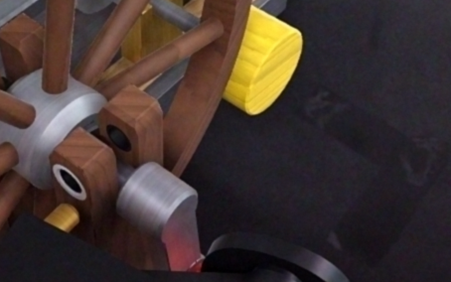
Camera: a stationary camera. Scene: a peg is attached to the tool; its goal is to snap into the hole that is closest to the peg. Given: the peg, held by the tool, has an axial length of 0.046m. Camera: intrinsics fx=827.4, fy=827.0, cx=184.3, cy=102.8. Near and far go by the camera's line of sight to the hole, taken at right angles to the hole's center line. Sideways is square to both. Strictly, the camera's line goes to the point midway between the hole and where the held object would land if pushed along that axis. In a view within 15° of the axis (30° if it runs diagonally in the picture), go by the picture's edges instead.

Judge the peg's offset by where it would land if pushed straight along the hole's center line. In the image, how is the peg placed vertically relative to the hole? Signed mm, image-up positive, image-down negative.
-4.4 mm
